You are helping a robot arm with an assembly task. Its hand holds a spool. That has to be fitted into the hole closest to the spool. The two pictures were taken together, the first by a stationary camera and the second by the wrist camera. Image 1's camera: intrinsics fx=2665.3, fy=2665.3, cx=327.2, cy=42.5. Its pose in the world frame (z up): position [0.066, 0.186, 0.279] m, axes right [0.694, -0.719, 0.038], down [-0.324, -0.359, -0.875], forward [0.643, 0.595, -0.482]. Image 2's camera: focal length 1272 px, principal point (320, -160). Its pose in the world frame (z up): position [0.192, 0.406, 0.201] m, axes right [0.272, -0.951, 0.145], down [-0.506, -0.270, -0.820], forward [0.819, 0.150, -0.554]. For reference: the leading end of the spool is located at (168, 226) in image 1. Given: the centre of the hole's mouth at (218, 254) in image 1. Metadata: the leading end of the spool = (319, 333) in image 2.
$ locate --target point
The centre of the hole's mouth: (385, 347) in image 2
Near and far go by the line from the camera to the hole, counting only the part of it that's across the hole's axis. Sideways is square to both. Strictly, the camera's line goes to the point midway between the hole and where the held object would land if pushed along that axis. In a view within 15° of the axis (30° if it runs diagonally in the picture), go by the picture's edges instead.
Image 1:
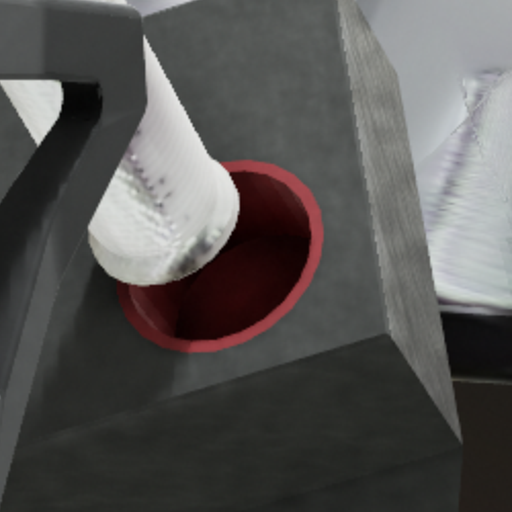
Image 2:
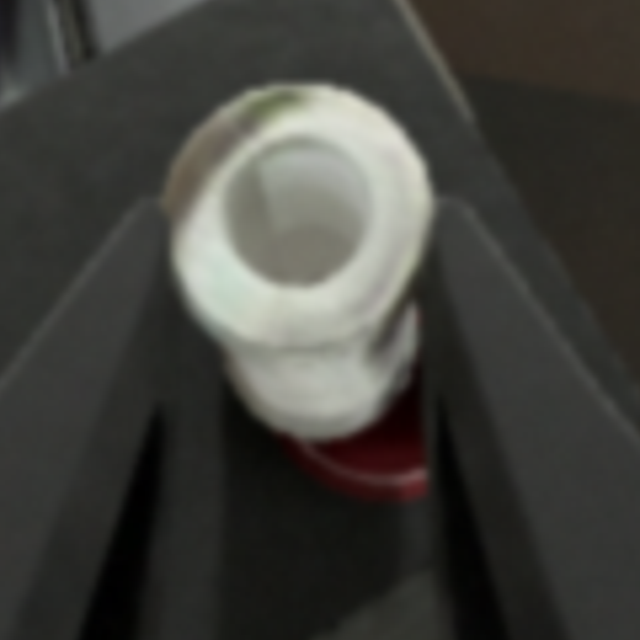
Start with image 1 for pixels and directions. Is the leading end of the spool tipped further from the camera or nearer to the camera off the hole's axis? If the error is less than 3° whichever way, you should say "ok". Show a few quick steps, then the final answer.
Leading end at (168, 226)
10 mm back along its center line: (142, 182)
If it were straight, that would be at (140, 188)
The difference has a component of 4.5 px further from the camera
At about 5.54 px/mm, that's 4.5 / 5.54 = 0.8 mm
Its tail end leans asin(0.8 / 10) = 5° that way, so its leading end points nearer to the camera
So: Nearer

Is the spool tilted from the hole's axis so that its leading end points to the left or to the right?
Left

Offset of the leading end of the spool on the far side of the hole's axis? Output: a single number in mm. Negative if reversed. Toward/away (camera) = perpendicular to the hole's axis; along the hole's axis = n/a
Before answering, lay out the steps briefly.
Leading end at (168, 226), hole at (218, 254)
Gap along the axis ≈ 3.2 mm
Pushed straight in, it lands at (177, 238)
Its miss has a component of 37.2 px further from the camera
Scale that way ≈ 5.57 px/mm
Offset = 37.2 / 5.57 = 6.7 mm
So: 6.7
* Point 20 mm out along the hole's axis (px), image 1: (163, 177)
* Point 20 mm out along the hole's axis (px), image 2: (390, 334)
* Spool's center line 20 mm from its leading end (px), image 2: (309, 295)
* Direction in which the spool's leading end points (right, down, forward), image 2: [0.05, 0.52, 0.86]
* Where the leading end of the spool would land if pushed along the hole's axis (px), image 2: (320, 335)

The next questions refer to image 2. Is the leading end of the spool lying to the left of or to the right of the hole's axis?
Left

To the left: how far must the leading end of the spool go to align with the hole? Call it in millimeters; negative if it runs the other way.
-7.3
